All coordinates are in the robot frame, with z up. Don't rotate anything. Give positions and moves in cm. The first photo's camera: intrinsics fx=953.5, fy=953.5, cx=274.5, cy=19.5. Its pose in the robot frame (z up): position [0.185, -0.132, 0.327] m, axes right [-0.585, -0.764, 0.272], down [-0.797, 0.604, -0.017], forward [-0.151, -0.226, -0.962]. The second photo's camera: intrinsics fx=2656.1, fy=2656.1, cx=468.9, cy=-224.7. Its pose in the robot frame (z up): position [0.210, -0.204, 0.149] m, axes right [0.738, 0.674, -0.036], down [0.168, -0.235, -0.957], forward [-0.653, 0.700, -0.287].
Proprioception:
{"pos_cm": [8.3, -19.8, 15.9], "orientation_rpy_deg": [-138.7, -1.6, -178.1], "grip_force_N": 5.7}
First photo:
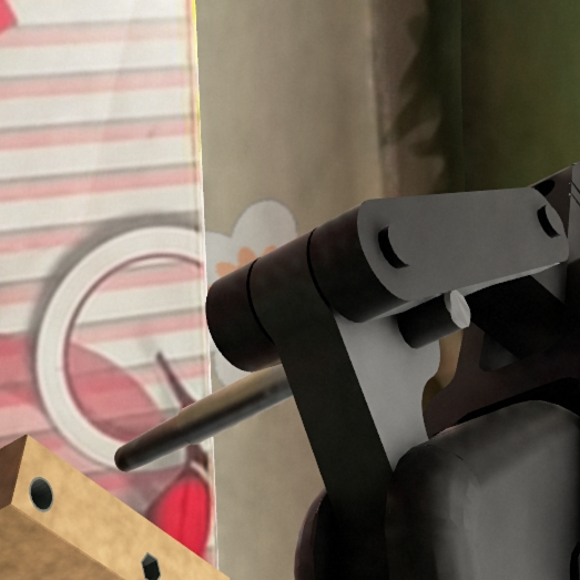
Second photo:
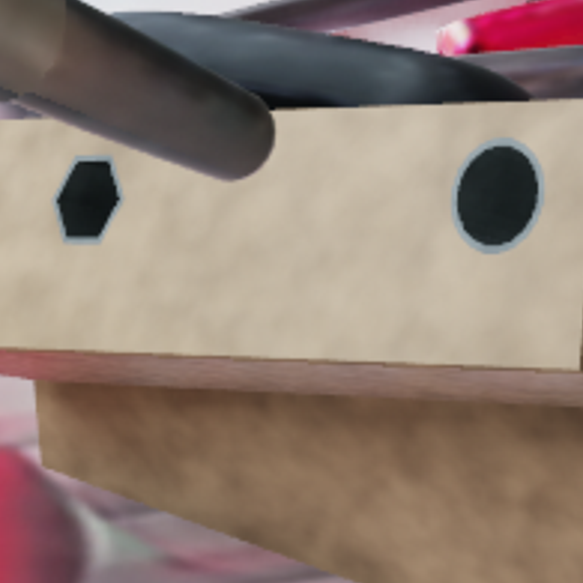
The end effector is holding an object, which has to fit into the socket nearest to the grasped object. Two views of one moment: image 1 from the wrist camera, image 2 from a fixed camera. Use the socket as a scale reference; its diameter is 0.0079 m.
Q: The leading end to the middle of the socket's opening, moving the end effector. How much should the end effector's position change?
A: [0.3, 2.3, -1.2]
